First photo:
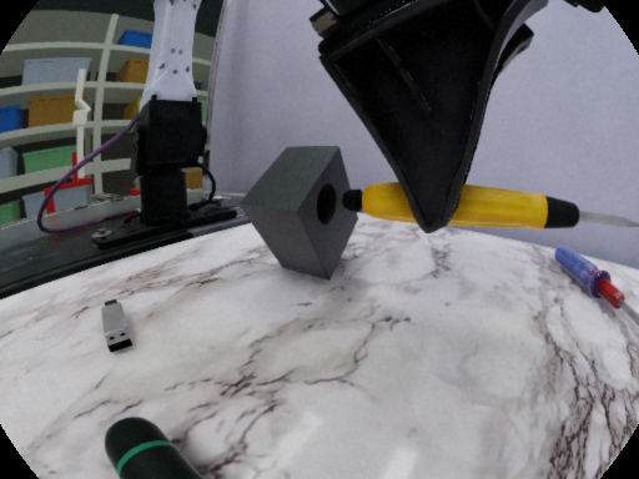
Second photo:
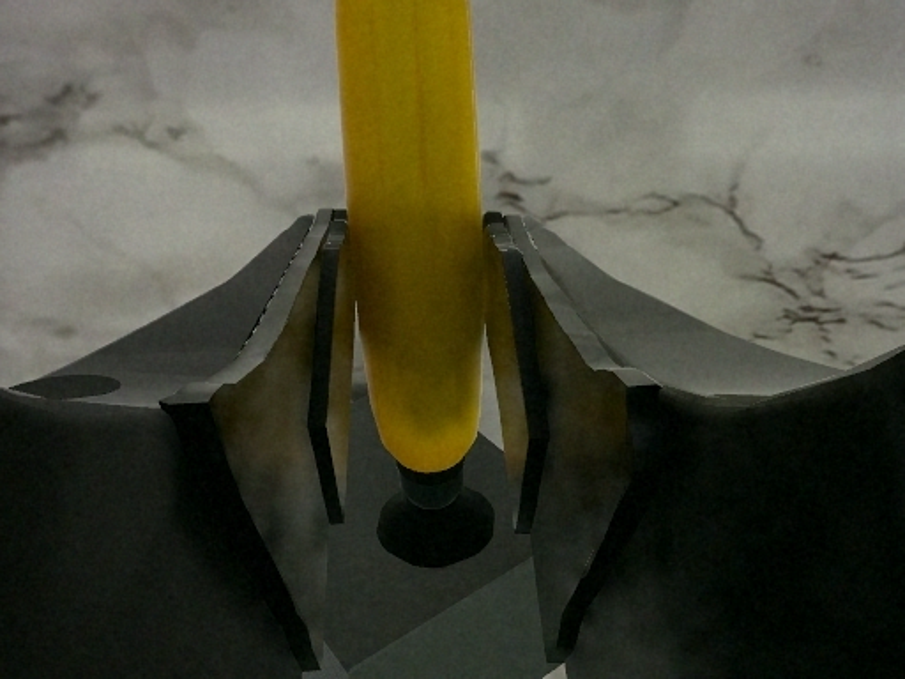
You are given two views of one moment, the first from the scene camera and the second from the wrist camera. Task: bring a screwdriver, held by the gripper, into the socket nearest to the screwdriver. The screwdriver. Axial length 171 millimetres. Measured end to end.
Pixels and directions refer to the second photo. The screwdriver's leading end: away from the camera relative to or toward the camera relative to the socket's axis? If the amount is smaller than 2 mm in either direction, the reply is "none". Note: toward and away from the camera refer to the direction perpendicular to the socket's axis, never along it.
toward
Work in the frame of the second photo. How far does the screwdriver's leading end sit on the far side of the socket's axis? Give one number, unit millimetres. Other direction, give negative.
-3.2
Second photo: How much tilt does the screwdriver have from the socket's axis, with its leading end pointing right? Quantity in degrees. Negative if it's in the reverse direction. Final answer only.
-1
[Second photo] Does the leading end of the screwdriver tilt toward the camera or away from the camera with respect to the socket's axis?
away
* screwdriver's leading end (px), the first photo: (344, 200)
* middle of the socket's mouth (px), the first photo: (327, 204)
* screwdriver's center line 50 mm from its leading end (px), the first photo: (438, 203)
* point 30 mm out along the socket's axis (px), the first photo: (378, 210)
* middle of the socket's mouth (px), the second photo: (436, 521)
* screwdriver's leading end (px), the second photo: (432, 493)
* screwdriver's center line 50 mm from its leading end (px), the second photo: (419, 270)
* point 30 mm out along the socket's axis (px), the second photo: (426, 400)
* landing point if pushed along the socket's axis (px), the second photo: (435, 533)
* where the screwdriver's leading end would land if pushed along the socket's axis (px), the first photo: (327, 198)
